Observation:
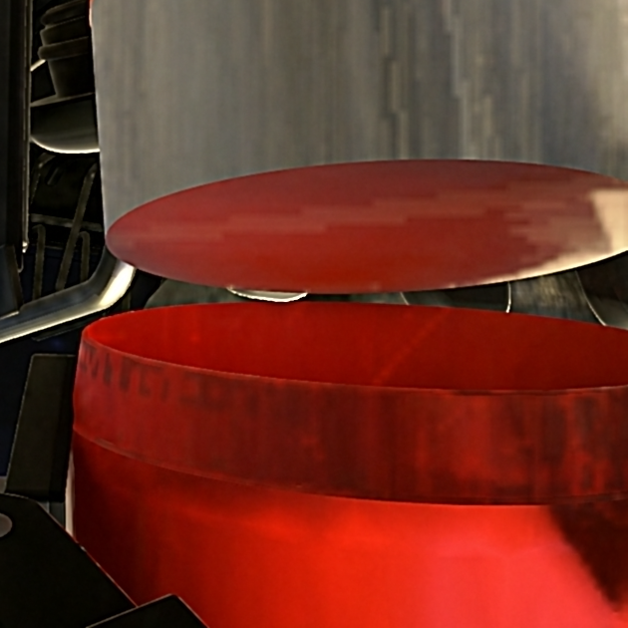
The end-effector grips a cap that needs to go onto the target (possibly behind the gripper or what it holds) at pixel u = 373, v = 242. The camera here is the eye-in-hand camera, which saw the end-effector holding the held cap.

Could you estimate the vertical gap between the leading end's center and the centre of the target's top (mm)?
11.2 mm
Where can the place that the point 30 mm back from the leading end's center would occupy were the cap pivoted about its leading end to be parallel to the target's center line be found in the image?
(399, 603)
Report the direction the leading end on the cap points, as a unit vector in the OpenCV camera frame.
[0.02, -1.00, 0.04]
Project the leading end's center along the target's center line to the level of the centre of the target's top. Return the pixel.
(372, 243)
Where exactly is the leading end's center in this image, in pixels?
(379, 334)
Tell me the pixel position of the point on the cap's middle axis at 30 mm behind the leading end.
(377, 587)
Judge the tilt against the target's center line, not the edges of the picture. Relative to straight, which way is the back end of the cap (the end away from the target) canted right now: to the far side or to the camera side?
Far side
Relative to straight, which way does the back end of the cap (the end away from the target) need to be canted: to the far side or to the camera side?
Camera side
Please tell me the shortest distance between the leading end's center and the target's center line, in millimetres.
0.6 mm
